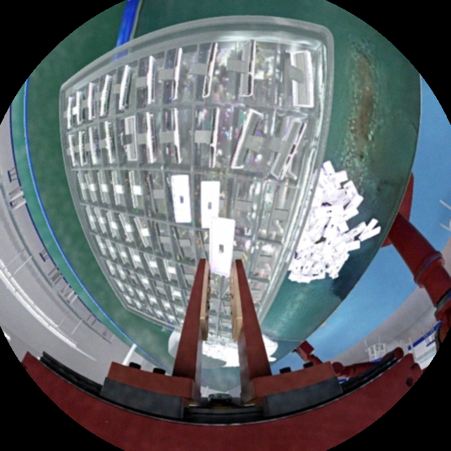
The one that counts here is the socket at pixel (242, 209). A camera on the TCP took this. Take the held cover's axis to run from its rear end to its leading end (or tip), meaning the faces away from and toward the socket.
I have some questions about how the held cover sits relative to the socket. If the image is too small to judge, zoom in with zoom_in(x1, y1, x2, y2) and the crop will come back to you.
zoom_in(170, 160, 320, 310)
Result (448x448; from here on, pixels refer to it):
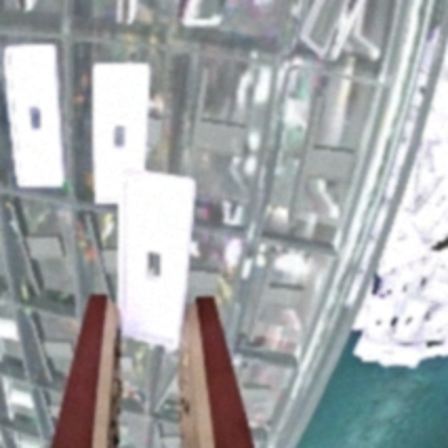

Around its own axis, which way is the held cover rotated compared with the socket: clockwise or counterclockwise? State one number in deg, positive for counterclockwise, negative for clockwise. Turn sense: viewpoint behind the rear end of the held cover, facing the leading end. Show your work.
Across its leading end, its midline runs from (123, 255) to (188, 268)
Matched to the socket, that would run from (123, 254) to (188, 268)
So it's rolled about 1° counterclockwise
Final answer: 1

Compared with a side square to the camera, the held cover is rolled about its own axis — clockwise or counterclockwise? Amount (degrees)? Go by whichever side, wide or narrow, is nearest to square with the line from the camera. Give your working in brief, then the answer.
Across its leading end, its midline runs from (123, 255) to (188, 268)
Square to the camera, that would run from (124, 247) to (186, 275)
So it's rolled about 17° counterclockwise
Final answer: 17° counterclockwise

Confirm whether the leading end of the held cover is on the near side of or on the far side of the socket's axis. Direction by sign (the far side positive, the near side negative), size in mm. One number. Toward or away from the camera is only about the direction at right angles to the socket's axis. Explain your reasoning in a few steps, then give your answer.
Leading end at (155, 261), socket at (216, 149)
Gap along the axis ≈ 30.9 mm
Pushed straight in, it lands at (190, 177)
Its miss has a component of 36.0 px to the far side
Scale that way ≈ 3.93 px/mm
Offset = 36.0 / 3.93 = 9.2 mm
Final answer: 9.2

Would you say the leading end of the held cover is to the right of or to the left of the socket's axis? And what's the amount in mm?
3.0 mm left
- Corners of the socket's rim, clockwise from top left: (175, 51), (279, 66), (250, 234), (163, 217)
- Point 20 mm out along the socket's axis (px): (199, 196)
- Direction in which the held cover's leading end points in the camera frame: [0.25, -0.48, 0.84]
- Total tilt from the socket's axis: 2°
